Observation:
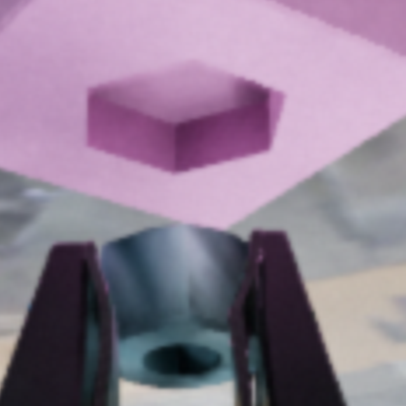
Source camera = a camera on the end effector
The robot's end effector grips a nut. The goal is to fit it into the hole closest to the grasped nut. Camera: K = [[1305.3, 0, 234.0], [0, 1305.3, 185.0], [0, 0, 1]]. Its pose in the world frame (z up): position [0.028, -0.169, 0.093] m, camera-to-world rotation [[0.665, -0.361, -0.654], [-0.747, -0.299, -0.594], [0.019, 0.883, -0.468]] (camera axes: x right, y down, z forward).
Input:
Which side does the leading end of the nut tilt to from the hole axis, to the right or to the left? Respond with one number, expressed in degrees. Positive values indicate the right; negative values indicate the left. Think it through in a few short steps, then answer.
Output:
Leading end at [180, 260]
10 mm back along its center line: [181, 350]
If it were straight, that would be at [180, 352]
The difference has a component of 1.6 px to the right
At about 10.19 px/mm, that's 1.6 / 10.19 = 0.2 mm
Its rear end leans asin(0.2 / 10) = 1° that way, so its leading end points to the left
Answer: -1

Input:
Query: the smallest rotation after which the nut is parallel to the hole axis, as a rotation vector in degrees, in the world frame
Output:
[1, -3, 0]

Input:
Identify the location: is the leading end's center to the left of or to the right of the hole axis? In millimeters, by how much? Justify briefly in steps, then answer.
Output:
Leading end at [180, 260], hole at [183, 120]
Gap along the axis ≈ 14.6 mm
Pushed straight in, it lands at [180, 136]
Its miss has a component of 2.8 px to the left
Scale that way ≈ 9.43 px/mm
Offset = 2.8 / 9.43 = 0.3 mm
Answer: left, 0.3 mm

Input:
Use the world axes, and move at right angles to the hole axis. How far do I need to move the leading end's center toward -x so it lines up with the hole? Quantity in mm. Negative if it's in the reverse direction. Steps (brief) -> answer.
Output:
Move to the right ≈ 0.3 mm, along [0.64, -0.77, 0.00]
Move away from the viewer ≈ -3.2 mm, along [-0.77, -0.64, 0.00]
x: 0.3 × 0.64 + -3.2 × -0.77 = 2.7 mm
Answer: -2.7

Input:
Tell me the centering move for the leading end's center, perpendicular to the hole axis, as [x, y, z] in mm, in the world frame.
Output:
[2.7, 1.8, 0.0]

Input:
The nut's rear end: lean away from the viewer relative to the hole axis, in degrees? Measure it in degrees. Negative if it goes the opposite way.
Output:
-3

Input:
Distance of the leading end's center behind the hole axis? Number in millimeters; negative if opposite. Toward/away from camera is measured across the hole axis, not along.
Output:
3.2
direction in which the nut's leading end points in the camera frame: [-0.04, -0.86, 0.51]
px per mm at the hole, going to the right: 9.5
